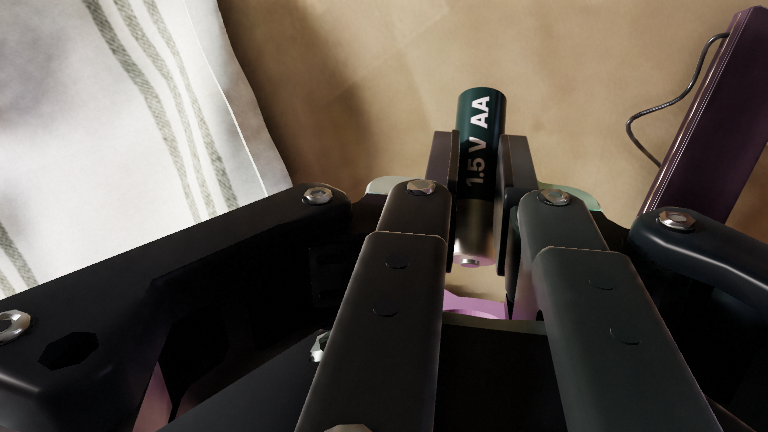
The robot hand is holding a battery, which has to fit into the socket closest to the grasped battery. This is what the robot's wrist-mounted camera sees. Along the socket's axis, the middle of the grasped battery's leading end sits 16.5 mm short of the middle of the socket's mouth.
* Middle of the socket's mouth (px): (467,320)
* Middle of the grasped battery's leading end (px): (469,266)
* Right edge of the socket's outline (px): (503,324)
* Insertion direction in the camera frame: [-0.04, 0.99, 0.12]
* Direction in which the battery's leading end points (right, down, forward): [-0.12, 0.95, -0.28]
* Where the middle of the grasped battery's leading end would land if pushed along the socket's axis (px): (465,326)
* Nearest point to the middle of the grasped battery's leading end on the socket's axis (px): (471,262)
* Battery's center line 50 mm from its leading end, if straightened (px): (482,71)
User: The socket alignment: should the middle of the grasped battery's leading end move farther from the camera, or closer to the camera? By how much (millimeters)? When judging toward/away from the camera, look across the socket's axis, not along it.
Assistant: Farther, 5.1 mm
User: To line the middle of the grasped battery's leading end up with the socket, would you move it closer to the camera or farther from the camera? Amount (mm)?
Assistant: Farther, 5.1 mm
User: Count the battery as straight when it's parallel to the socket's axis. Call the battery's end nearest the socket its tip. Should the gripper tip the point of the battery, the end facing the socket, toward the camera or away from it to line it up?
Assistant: Away from it
